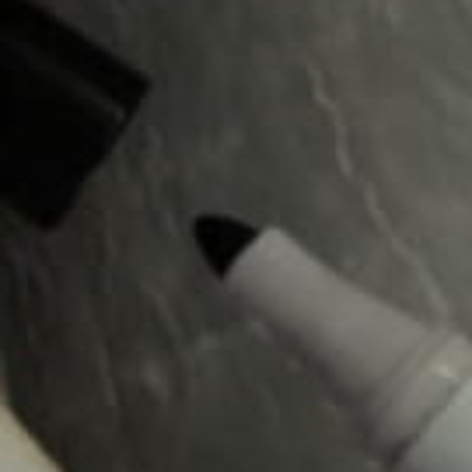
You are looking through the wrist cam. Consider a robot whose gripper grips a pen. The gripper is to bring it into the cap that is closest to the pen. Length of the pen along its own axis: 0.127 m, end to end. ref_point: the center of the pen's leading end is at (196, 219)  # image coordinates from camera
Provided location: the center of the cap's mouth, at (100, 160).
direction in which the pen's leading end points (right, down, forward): [-0.77, -0.63, 0.11]
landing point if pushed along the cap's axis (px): (103, 157)
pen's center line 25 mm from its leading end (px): (451, 430)
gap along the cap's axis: 8.3 mm
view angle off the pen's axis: 79 deg
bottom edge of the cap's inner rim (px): (54, 230)
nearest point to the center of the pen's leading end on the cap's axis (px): (195, 222)
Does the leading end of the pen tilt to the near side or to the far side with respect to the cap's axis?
far side
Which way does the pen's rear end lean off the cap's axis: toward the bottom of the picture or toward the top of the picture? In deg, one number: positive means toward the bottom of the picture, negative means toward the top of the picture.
6
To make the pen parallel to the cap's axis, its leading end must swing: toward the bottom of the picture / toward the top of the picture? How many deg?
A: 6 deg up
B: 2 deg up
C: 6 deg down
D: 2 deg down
C
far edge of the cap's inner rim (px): (102, 161)
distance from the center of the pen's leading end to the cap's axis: 3.0 mm
